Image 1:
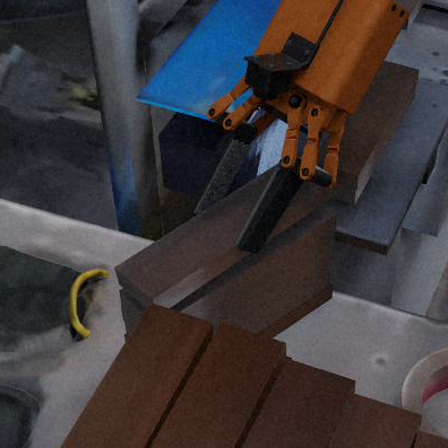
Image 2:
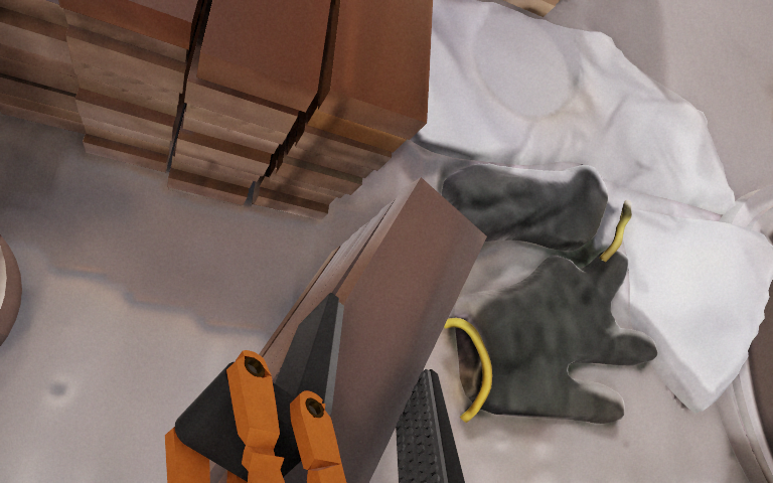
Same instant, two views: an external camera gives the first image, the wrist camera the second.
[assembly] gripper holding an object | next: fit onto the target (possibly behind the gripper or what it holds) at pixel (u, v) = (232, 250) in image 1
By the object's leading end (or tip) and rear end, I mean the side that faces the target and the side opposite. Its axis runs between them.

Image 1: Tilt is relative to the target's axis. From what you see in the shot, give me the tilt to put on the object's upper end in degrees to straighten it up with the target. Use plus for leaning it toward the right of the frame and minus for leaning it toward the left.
4.9°
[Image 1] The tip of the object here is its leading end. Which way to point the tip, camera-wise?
Away from the camera.
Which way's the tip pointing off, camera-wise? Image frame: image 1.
Toward the camera.
